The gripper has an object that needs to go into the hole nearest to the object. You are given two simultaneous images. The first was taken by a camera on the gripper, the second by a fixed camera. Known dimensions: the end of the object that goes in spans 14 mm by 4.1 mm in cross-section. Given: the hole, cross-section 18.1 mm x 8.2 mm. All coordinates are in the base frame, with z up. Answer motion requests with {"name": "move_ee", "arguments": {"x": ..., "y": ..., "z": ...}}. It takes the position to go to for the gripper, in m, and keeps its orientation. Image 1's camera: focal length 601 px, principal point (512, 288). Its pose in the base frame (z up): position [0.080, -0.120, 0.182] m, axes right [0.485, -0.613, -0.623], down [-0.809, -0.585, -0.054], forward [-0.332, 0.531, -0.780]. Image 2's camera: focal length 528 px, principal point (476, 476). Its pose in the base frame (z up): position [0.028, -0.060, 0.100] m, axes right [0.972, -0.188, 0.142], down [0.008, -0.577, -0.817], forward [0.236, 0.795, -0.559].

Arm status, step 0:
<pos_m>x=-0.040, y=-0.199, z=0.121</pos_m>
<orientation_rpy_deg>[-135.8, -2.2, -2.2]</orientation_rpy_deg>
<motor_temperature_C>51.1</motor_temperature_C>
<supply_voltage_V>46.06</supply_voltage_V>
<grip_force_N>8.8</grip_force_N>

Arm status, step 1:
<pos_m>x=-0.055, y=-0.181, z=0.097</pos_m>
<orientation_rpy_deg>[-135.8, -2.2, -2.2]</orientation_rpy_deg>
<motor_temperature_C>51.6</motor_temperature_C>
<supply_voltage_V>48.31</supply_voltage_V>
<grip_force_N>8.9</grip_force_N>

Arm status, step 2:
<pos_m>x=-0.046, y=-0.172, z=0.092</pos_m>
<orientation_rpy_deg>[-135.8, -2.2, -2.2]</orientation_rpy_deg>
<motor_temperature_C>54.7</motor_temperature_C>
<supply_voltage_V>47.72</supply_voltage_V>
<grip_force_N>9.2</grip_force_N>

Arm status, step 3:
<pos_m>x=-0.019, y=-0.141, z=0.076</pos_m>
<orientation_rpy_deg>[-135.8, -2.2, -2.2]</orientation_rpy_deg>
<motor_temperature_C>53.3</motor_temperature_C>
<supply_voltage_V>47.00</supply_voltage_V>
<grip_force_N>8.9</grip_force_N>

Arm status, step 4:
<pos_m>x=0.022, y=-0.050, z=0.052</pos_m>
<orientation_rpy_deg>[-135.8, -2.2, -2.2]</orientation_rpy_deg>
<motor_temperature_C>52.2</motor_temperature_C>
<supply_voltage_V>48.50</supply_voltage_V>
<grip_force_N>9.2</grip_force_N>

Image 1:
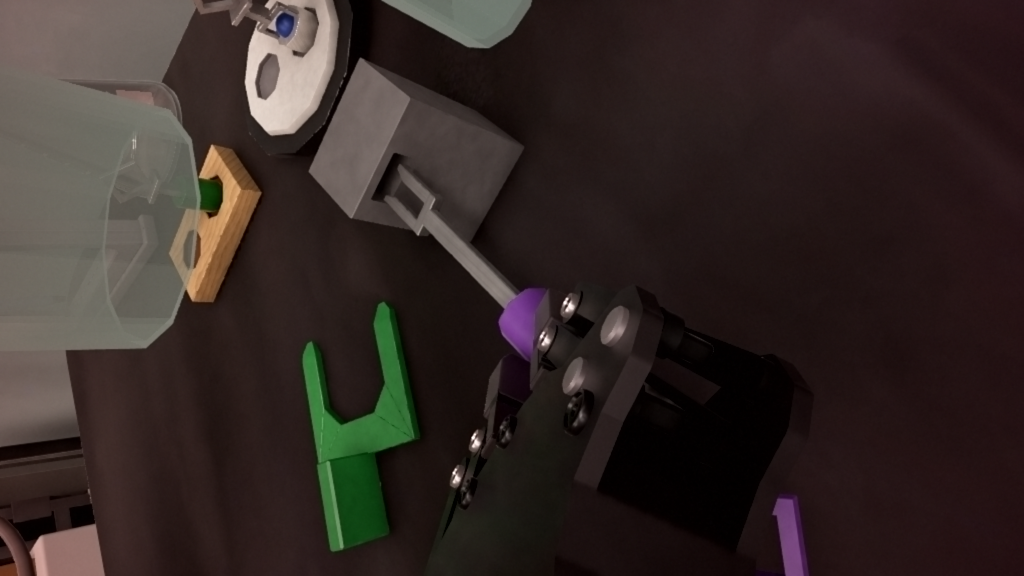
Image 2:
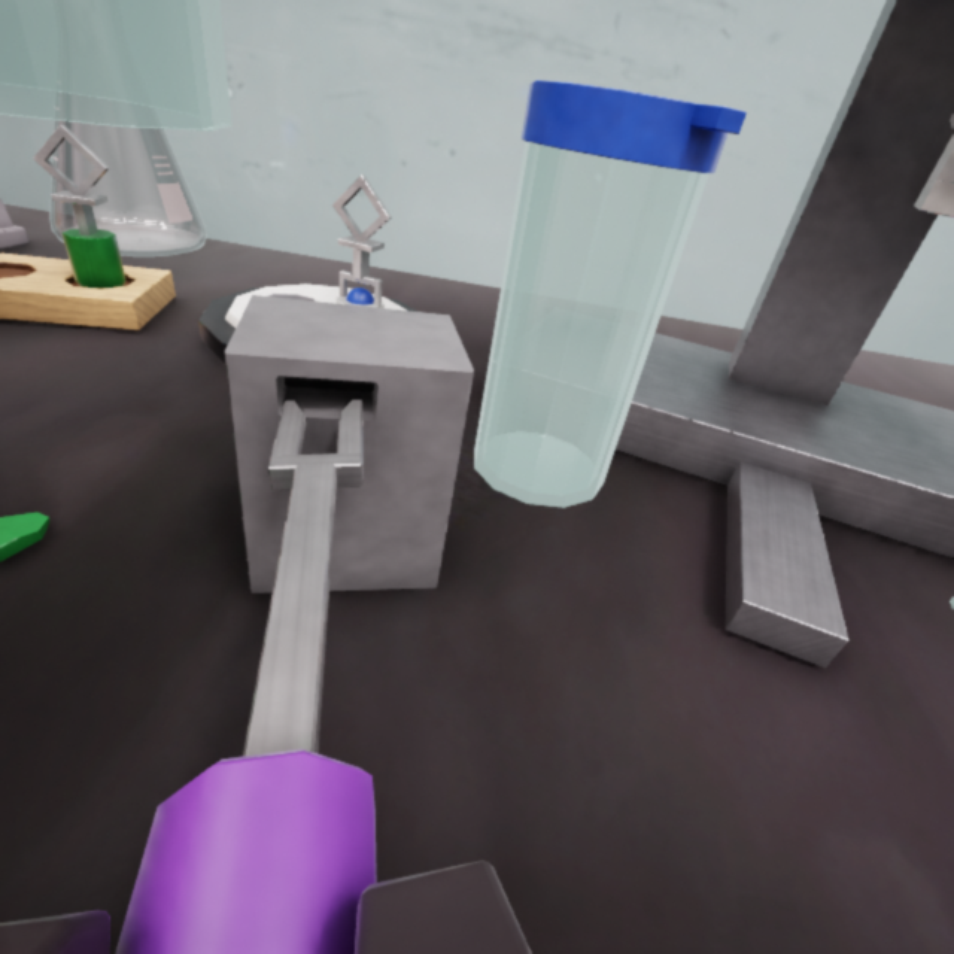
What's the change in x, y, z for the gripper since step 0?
x=0.062, y=0.149, z=-0.069

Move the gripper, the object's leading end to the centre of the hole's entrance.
{"name": "move_ee", "arguments": {"x": 0.023, "y": -0.049, "z": 0.054}}

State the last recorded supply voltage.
48.50 V
